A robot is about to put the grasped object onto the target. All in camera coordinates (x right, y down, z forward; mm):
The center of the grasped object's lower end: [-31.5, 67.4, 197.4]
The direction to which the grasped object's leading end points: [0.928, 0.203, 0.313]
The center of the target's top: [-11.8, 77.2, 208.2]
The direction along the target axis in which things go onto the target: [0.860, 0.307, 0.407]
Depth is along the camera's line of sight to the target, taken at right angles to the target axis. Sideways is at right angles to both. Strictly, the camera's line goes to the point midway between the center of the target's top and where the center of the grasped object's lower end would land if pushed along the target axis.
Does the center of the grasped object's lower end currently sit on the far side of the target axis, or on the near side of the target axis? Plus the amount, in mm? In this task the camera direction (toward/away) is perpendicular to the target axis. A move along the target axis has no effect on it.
Near side, 2 mm
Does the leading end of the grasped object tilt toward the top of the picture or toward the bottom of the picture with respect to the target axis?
Up
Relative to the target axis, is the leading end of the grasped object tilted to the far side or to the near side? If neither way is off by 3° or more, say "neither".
Near side
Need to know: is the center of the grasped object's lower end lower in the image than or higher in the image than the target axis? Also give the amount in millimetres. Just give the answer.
Higher, 2 mm
